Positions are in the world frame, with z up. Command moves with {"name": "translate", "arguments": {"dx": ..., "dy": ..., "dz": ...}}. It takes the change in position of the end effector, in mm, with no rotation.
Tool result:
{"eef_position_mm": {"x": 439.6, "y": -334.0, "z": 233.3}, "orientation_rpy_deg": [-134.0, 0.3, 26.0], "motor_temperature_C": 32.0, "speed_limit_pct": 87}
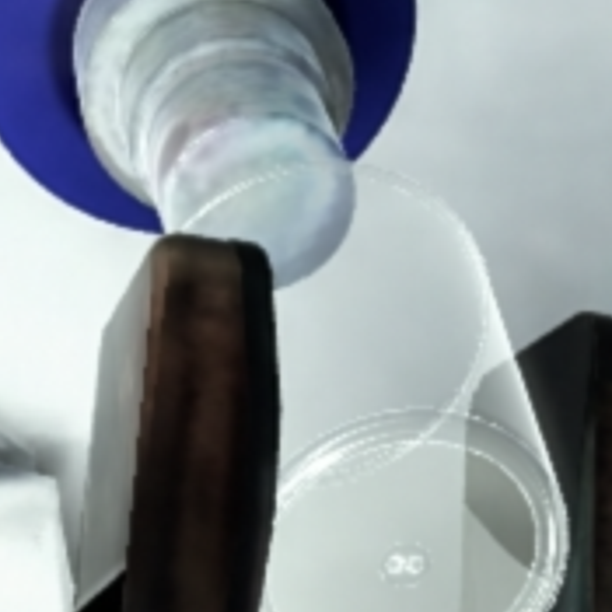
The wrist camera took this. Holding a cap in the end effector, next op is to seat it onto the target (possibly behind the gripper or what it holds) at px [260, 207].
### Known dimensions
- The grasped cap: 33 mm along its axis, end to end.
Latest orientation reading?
[-134.0, 0.3, 26.0]
